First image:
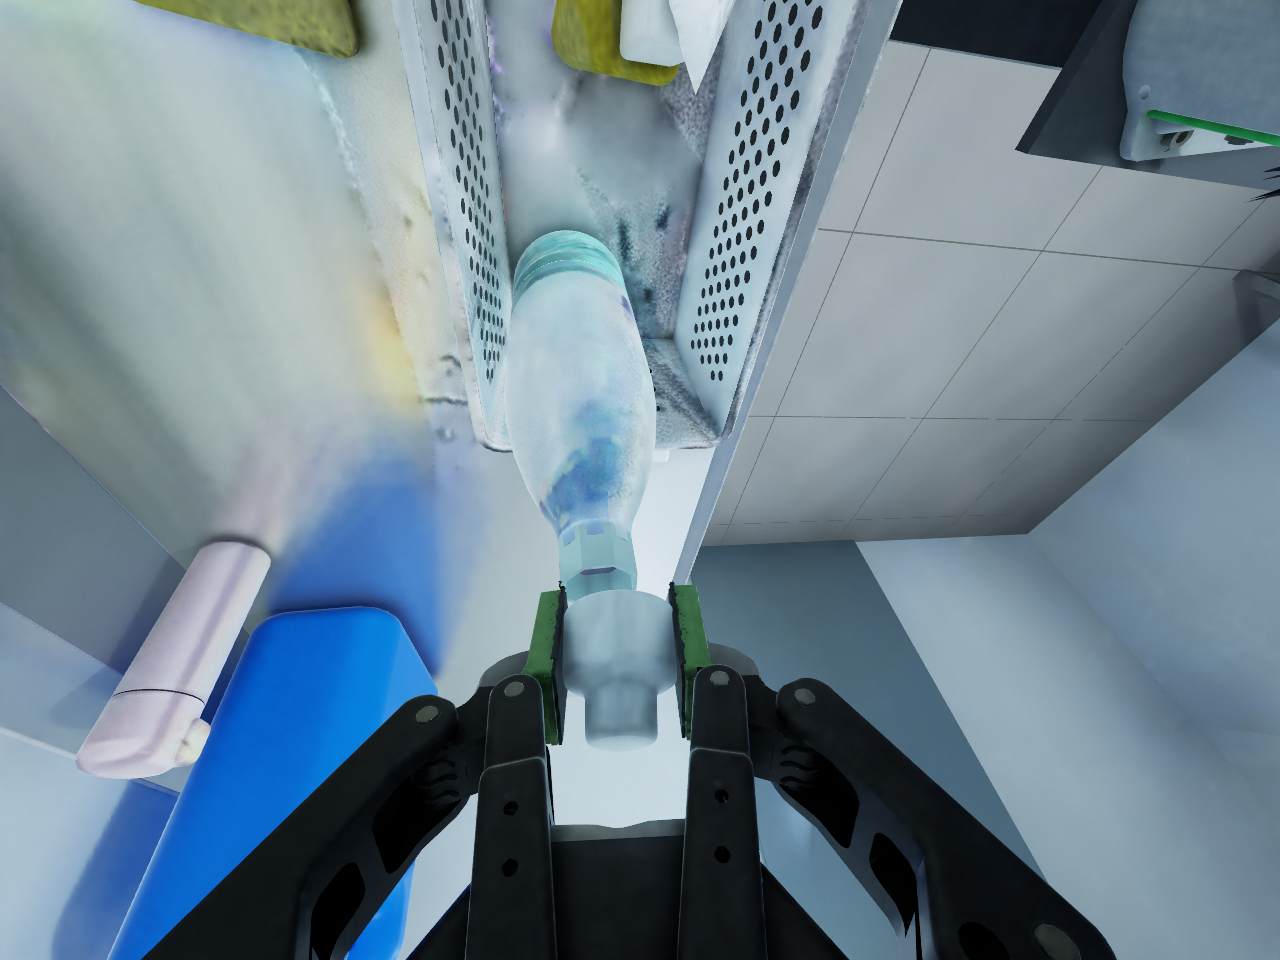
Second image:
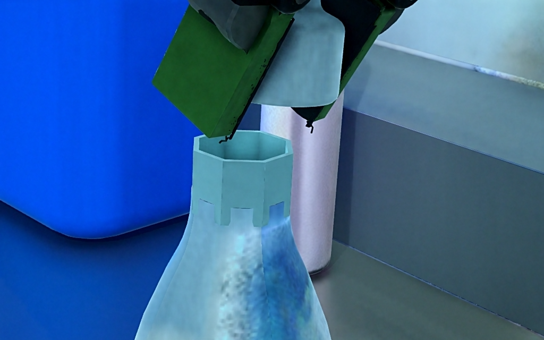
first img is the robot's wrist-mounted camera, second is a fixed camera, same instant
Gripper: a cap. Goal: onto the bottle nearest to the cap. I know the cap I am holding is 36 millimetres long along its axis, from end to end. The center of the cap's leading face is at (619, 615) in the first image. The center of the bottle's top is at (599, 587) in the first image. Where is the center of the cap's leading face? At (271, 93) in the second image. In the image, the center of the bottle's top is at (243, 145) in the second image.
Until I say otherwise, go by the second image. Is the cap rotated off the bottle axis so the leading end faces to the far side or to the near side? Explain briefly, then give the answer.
If it were straight, the cap would be seen about 74° from end-on
It's seen about 79° from end-on
Its back end leans 79 - 74 = 5° to the far side, so its leading end points to the near side
Final answer: near side
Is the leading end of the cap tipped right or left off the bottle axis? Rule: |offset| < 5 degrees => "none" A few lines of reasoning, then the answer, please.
Leading end at (271, 93)
10 mm back along its center line: (275, 55)
If it were straight, that would be at (273, 56)
The difference has a component of 2.0 px right
At about 3.9 px/mm, that's 2.0 / 3.9 = 0.5 mm
Its back end leans asin(0.5 / 10) = 3° that way, so its leading end points left
Final answer: none
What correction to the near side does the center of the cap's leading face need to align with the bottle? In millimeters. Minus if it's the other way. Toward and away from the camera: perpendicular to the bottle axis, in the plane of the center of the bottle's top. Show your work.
The second image: leading end at (271, 93), bottle at (243, 145)
The first image: leading end at (619, 615), bottle at (599, 587)
Let g be the gap along the axis, d the offset away from the second image's camera, and s the offset to the right in the second image
s ≈ 6.7 mm
In the second image it looks 13.6 mm out along the axis: 0.95 g + 0.32 d = 13.6
In the first image it looks 5.4 mm across the axis (right is positive): -0.76 d - 0.65 s = 5.4
Solving: g = 18.6 mm, d = -12.8 mm
Final answer: -12.8
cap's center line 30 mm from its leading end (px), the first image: (621, 719)
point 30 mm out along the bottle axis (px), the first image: (607, 670)
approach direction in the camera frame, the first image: [-0.15, -0.72, 0.68]
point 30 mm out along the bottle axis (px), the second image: (248, 38)
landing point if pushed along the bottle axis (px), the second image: (267, 161)
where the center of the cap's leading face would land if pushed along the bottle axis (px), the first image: (613, 564)
